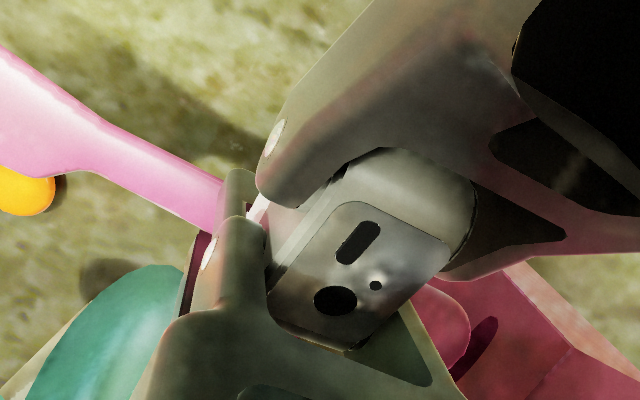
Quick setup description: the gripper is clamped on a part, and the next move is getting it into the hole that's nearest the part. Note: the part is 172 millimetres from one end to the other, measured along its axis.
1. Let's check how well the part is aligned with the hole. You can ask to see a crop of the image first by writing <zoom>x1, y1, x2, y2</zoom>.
<zoom>410, 220, 590, 400</zoom>
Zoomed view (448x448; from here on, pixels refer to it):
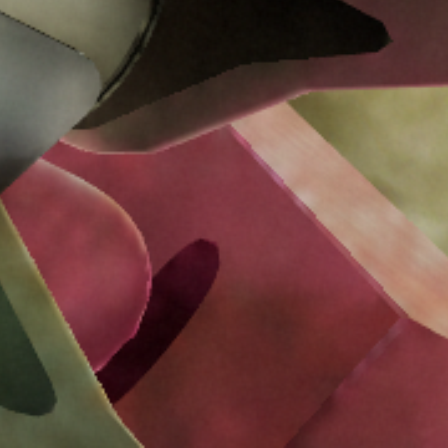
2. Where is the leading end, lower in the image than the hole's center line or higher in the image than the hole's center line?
Lower
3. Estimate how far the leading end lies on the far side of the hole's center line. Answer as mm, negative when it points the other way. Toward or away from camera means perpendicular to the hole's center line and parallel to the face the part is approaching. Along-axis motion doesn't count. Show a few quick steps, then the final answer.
Leading end at (126, 340), hole at (147, 326)
Gap along the axis ≈ 8.8 mm
Pushed straight in, it lands at (193, 371)
Its miss has a component of 58.9 px towards the camera
Scale that way ≈ 6.94 px/mm
Offset = 58.9 / 6.94 = 8.5 mm
Final answer: -8.5
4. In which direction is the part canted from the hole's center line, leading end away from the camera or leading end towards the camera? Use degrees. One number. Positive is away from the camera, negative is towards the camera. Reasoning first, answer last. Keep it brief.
Leading end at (126, 340)
10 mm back along its center line: (44, 293)
If it were straight, that would be at (47, 303)
The difference has a component of 7.3 px away from the camera
At about 6.42 px/mm, that's 7.3 / 6.42 = 1.1 mm
Its back end leans asin(1.1 / 10) = 6° that way, so its leading end points towards the camera
Final answer: -6
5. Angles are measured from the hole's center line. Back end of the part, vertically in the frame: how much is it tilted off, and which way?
4°, up
